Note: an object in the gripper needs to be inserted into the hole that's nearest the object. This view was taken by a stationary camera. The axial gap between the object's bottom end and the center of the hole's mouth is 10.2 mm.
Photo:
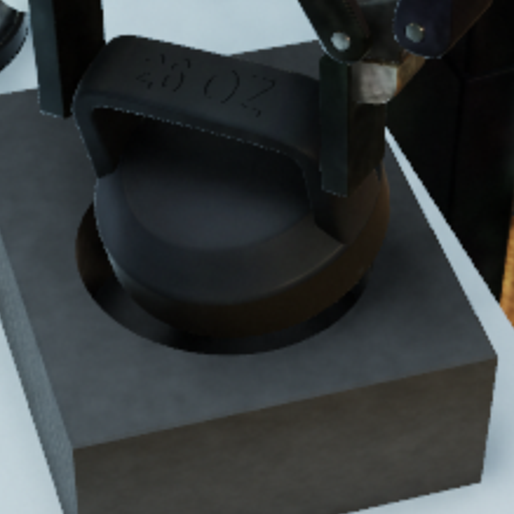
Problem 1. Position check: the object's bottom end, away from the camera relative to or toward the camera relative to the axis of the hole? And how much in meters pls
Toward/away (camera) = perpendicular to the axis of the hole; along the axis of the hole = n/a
Away, 0.0003 m
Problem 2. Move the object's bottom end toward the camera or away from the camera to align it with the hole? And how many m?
Toward, 0.0003 m
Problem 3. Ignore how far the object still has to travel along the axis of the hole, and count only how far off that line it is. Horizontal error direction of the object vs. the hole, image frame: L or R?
R
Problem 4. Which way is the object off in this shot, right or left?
It's off to the right.
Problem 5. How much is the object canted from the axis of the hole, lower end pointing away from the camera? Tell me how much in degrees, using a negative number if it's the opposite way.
+10
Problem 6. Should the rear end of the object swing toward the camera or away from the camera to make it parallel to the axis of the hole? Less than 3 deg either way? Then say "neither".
Away
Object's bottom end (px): (248, 218)
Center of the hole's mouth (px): (225, 247)
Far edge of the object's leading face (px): (243, 106)
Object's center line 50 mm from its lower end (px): (206, 95)
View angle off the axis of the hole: 46 deg
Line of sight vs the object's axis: 39 deg
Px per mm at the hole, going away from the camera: 2.6
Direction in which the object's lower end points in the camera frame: [0.14, 0.49, 0.86]
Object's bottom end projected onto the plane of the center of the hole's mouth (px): (248, 246)
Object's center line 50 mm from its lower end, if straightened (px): (250, 68)
